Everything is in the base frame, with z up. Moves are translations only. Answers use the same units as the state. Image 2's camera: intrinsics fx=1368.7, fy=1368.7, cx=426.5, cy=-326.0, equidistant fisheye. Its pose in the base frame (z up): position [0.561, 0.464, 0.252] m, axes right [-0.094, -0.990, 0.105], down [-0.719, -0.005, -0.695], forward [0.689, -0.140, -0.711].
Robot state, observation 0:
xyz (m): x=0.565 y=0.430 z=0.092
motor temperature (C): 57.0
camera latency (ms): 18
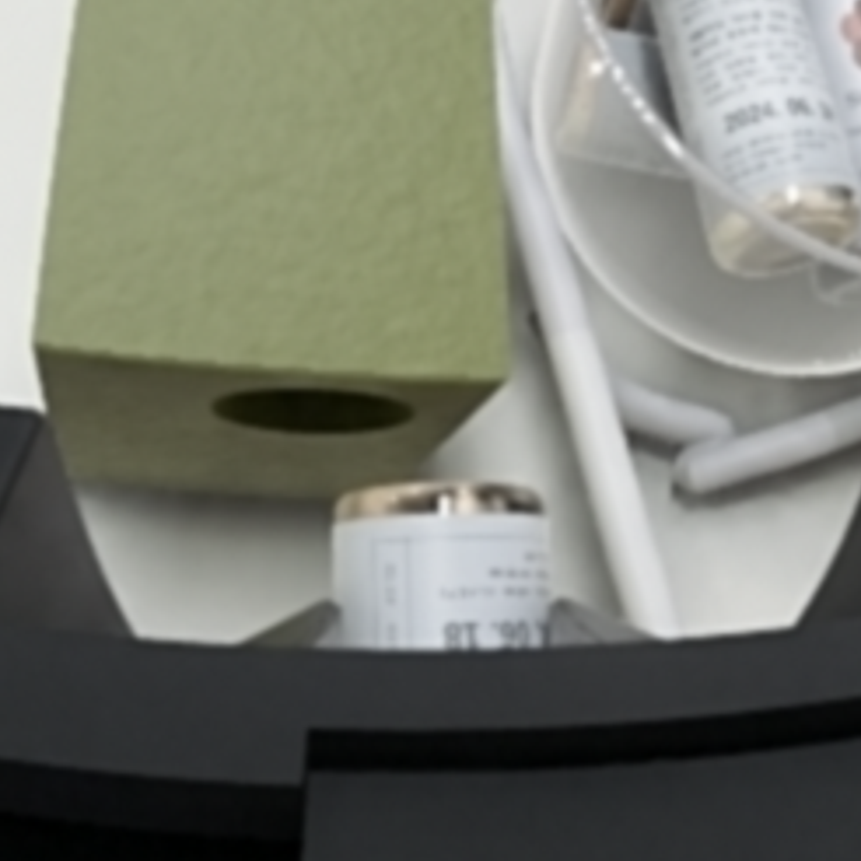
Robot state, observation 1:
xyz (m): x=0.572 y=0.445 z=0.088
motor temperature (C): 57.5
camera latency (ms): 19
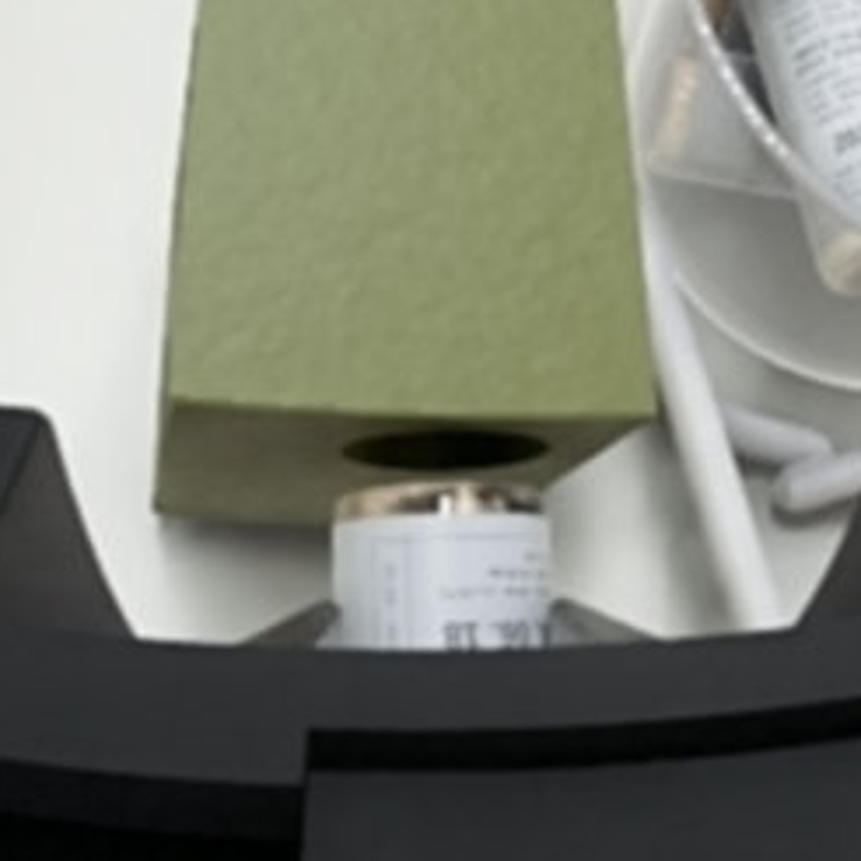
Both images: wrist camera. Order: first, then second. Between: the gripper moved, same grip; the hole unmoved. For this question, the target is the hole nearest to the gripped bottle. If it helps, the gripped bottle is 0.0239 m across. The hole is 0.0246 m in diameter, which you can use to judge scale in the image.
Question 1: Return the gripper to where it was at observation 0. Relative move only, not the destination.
x=-0.007 y=-0.015 z=0.004
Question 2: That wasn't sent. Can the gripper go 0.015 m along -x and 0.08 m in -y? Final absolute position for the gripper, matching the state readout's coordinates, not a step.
x=0.557 y=0.365 z=0.088
